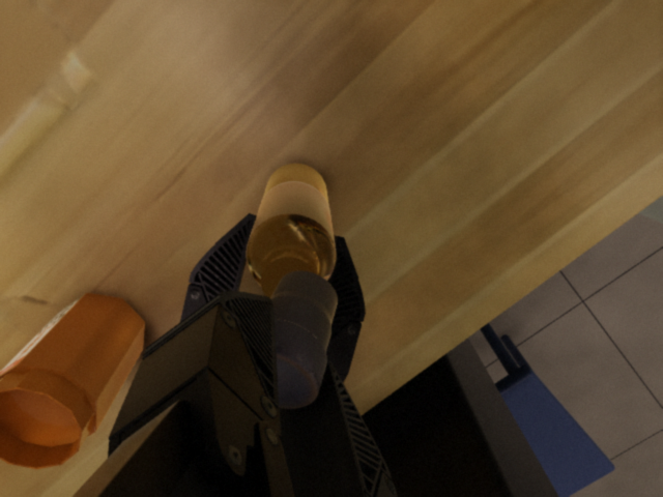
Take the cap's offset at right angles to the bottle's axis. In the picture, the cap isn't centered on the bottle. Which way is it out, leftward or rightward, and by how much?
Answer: Rightward, 8 mm

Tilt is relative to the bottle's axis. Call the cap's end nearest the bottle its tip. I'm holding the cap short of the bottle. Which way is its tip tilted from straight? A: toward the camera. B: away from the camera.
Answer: A

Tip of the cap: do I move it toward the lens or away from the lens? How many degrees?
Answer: Away from the lens, 16°

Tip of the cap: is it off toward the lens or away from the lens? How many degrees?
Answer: Toward the lens, 16°

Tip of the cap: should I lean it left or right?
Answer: Left.

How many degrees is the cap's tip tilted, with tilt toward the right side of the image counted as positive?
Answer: 15°

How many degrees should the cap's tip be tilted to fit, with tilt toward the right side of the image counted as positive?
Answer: -15°
